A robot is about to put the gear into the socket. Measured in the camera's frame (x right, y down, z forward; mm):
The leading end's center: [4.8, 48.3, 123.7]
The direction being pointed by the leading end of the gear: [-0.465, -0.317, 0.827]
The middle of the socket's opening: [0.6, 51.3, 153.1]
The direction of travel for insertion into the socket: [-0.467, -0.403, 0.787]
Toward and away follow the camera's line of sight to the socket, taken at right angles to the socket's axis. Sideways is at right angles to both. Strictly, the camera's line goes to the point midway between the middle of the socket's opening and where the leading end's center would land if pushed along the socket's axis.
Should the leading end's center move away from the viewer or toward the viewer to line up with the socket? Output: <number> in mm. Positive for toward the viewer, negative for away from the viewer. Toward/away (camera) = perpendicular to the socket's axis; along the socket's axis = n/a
-18

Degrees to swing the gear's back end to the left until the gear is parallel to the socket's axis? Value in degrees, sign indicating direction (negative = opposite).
2

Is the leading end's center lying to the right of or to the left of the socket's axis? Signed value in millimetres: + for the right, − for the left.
-1

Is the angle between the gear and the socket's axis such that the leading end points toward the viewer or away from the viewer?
Away
